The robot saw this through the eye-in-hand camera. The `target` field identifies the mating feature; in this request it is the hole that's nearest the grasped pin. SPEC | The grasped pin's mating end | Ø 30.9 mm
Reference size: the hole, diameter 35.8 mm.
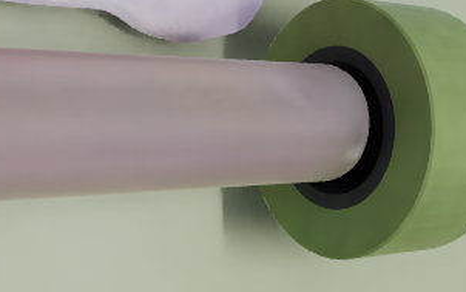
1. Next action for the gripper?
It's lined up and straight, so slide it straight in.
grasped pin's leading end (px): (329, 122)
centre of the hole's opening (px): (332, 127)
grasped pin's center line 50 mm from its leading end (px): (175, 123)
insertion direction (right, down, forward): [0.71, 0.04, 0.70]
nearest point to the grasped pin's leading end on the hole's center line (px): (328, 127)
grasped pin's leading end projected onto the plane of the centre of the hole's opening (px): (333, 122)
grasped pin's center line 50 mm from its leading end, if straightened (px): (172, 121)
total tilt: 1 degree
